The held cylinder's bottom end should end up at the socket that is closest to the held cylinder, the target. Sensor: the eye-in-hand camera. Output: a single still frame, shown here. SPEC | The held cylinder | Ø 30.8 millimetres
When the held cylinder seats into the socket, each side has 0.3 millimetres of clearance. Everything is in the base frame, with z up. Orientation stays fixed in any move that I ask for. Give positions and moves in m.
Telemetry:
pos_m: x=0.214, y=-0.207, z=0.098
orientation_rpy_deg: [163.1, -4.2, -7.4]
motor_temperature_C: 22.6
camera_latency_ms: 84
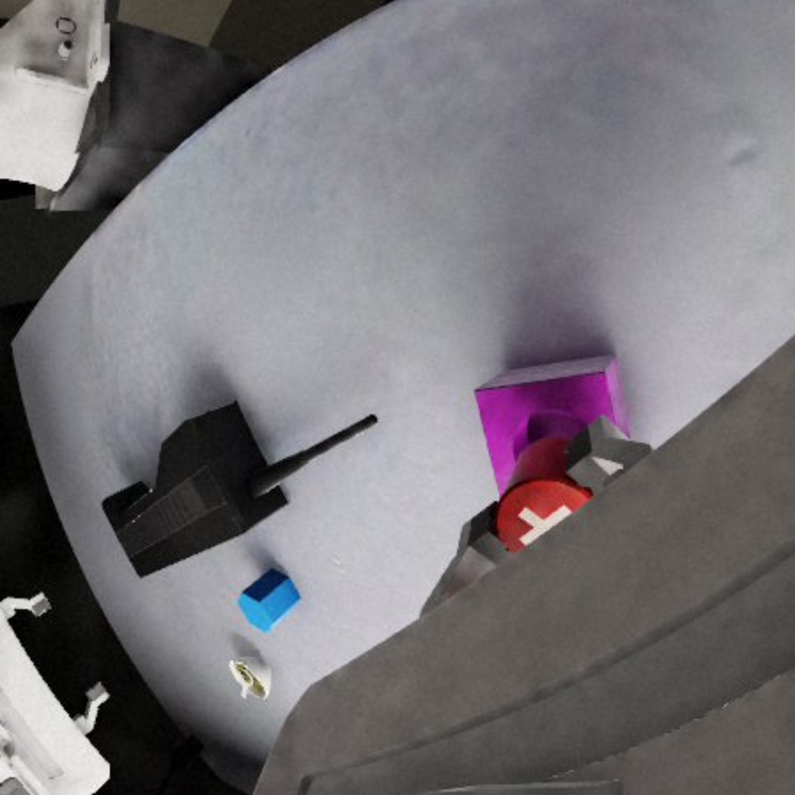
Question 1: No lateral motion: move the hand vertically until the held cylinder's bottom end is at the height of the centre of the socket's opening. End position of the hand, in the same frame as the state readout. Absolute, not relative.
x=0.214, y=-0.207, z=0.085
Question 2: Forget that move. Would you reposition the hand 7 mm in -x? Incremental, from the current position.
x=-0.007, y=0.000, z=0.000
